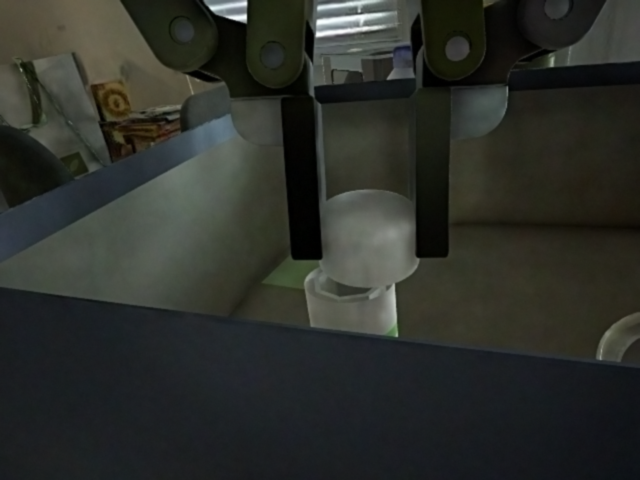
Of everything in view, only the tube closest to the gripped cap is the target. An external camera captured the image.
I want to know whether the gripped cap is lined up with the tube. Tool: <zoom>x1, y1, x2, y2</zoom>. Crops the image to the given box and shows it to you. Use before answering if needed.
<zoom>270, 190, 460, 380</zoom>
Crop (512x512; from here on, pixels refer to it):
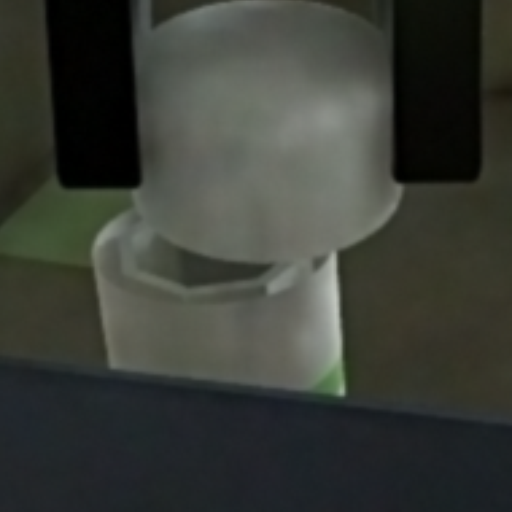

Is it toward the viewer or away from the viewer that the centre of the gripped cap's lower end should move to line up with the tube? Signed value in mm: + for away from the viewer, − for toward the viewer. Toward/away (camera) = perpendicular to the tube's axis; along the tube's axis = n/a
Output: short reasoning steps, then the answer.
Bottom at (265, 184), tube at (212, 241)
Gap along the axis ≈ 7.6 mm
Pushed straight on, it lands at (270, 255)
Its miss has a component of 18.2 px toward the viewer
Scale that way ≈ 5.22 px/mm
Offset = 18.2 / 5.22 = 3.5 mm
Final answer: 3.5

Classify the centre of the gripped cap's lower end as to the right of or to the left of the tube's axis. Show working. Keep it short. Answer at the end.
Bottom at (265, 184), tube at (212, 241)
Gap along the axis ≈ 7.6 mm
Pushed straight on, it lands at (270, 255)
Its miss has a component of 57.1 px to the right
Scale that way ≈ 10.37 px/mm
Offset = 57.1 / 10.37 = 5.5 mm
Final answer: right

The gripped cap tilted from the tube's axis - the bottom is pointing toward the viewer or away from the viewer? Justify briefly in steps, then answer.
If it were straight, the gripped cap would be seen about 63° from end-on
It's seen about 55° from end-on
Its upper end leans 63 - 55 = 8° toward the viewer, so its bottom points away from the viewer
Final answer: away

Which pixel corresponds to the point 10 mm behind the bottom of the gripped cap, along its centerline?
(261, 92)

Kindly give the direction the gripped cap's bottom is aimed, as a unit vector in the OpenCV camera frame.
[0.10, 0.84, 0.54]

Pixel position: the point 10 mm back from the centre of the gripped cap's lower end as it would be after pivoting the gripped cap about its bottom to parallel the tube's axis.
(258, 85)
